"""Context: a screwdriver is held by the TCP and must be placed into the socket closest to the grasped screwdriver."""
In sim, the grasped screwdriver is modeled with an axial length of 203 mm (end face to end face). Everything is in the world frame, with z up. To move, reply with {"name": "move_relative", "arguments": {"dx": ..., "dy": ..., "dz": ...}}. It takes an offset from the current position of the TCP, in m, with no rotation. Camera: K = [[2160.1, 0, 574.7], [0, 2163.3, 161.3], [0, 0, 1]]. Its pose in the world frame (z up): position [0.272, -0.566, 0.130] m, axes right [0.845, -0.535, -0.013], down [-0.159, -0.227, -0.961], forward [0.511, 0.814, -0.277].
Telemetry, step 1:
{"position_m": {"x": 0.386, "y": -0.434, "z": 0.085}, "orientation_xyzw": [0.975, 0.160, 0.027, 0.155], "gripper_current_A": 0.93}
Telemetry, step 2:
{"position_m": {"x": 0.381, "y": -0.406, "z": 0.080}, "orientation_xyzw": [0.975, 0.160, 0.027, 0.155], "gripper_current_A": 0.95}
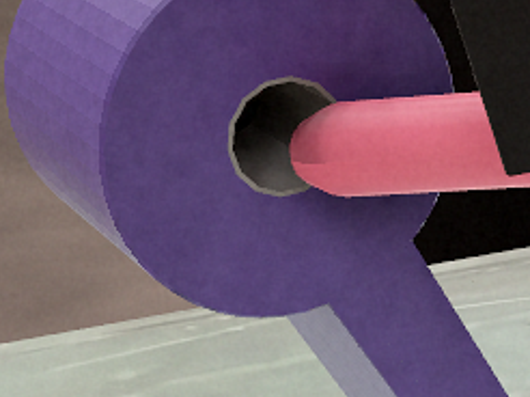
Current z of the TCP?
0.080 m
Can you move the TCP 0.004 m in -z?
{"name": "move_relative", "arguments": {"dx": 0.000, "dy": 0.000, "dz": -0.004}}
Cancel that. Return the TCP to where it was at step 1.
{"name": "move_relative", "arguments": {"dx": 0.005, "dy": -0.028, "dz": 0.005}}
